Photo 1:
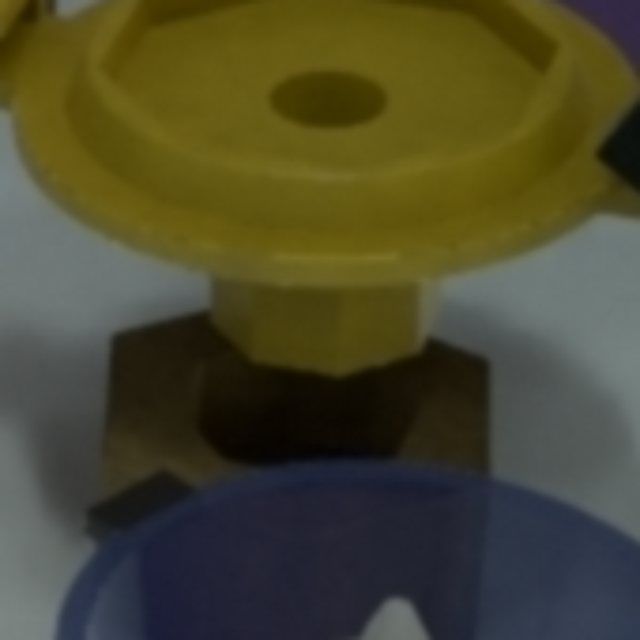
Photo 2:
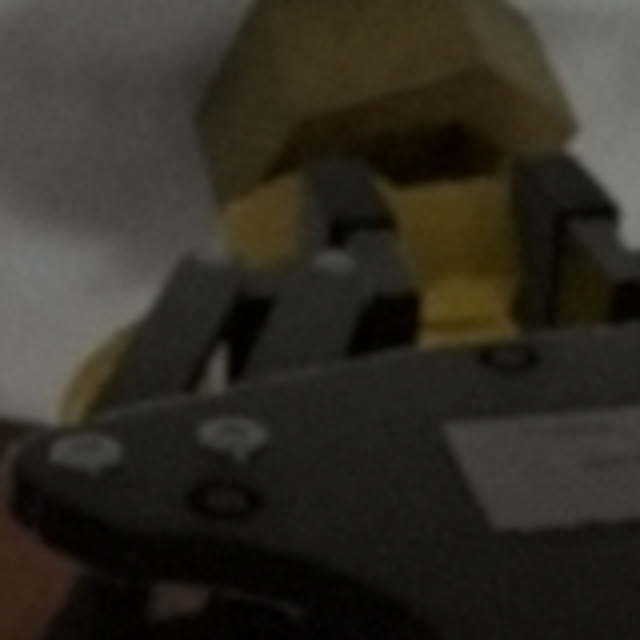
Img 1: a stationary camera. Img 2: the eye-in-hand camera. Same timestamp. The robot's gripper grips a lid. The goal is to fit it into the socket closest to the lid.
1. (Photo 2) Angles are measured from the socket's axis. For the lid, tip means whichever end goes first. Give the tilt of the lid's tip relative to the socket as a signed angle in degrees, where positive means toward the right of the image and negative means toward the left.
+4°

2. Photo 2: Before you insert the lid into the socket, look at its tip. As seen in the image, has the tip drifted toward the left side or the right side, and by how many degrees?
The right side, 4 degrees

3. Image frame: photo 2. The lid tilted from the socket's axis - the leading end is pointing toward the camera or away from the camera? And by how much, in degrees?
Toward, 3 deg

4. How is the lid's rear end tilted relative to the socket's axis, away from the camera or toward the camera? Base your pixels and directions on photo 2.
Away

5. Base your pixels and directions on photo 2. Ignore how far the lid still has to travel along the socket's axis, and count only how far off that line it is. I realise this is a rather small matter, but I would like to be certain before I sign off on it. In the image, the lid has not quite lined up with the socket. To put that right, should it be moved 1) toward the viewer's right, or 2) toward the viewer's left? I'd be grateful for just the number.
1

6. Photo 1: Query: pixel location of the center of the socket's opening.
(299, 407)

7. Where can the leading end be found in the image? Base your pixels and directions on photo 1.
(325, 316)

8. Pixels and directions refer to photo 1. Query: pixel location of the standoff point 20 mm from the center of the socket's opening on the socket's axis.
(313, 257)

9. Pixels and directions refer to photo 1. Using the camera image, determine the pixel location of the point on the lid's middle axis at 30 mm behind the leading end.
(329, 80)

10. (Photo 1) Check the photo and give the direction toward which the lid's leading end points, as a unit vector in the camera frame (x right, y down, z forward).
[-0.02, 0.85, 0.52]

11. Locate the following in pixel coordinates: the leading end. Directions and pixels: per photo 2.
(308, 223)

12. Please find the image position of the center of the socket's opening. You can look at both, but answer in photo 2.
(406, 186)

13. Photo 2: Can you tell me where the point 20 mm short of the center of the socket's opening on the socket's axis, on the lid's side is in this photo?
(450, 306)

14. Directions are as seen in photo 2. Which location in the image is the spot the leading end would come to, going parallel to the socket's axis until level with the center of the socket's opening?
(303, 206)

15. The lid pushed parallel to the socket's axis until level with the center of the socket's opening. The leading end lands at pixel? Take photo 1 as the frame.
(323, 338)
